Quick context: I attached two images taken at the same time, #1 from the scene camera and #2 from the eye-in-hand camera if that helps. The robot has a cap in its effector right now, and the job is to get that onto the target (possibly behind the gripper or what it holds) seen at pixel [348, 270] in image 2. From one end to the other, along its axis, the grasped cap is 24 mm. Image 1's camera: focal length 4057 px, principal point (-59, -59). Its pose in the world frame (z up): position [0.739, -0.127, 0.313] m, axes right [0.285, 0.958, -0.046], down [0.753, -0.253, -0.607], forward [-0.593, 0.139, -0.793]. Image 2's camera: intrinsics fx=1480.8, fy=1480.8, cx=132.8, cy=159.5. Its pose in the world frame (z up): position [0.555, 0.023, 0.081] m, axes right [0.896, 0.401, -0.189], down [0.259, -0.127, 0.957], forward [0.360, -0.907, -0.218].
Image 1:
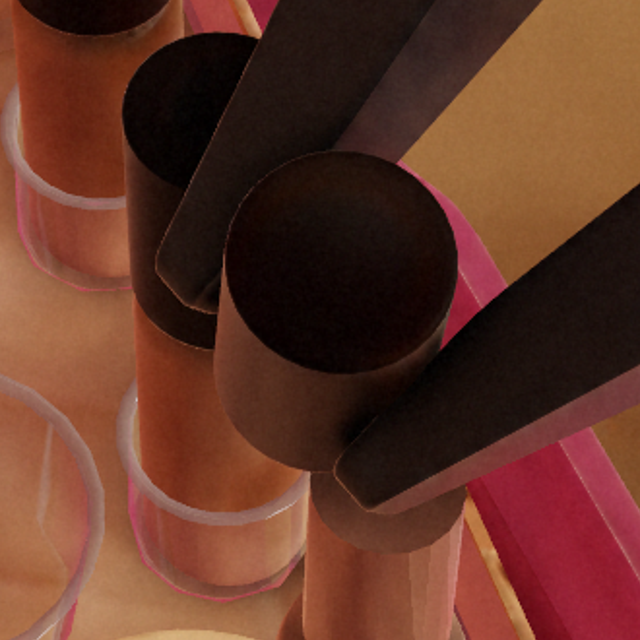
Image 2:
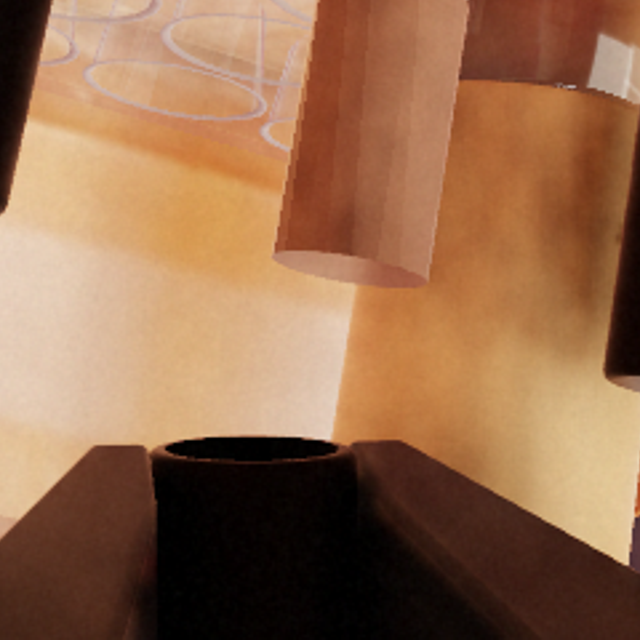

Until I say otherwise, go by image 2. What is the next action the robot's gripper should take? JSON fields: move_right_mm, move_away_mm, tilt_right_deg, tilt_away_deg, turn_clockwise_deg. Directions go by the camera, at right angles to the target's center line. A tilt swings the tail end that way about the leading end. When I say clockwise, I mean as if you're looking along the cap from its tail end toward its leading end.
{"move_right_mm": 4.6, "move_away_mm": -2.4, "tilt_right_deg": -10, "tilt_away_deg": -11, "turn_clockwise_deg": 0}
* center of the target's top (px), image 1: (387, 485)
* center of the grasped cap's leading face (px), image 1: (321, 370)
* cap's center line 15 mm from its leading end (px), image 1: (331, 304)
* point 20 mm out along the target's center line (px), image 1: (400, 334)
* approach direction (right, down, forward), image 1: [0.05, 0.61, 0.79]
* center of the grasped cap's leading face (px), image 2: (251, 448)
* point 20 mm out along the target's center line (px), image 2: (301, 559)
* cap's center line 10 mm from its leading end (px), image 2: (254, 592)
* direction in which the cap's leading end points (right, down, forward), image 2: [-0.01, -1.00, 0.05]
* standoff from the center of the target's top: 13.2 mm
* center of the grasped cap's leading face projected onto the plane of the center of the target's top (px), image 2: (283, 264)
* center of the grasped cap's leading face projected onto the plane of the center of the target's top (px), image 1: (316, 468)
